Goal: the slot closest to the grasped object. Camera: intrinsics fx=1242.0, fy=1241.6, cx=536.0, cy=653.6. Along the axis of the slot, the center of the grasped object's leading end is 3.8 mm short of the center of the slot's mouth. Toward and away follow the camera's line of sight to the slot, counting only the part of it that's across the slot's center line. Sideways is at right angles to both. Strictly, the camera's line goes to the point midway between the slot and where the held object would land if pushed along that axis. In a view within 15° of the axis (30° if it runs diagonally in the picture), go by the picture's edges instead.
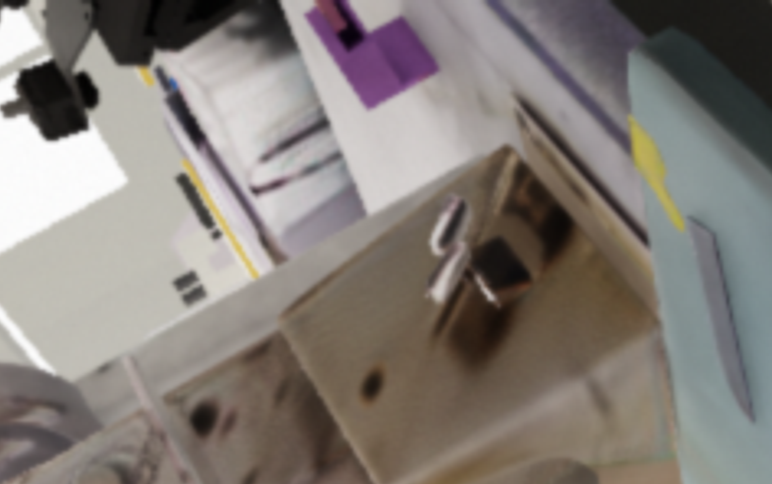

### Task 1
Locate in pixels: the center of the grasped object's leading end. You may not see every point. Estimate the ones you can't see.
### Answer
(336, 20)
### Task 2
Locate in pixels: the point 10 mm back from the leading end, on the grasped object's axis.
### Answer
(327, 7)
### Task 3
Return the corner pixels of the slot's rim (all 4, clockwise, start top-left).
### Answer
(323, 12), (338, 0), (361, 36), (346, 48)
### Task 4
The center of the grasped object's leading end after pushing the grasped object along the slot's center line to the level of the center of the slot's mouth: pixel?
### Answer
(339, 25)
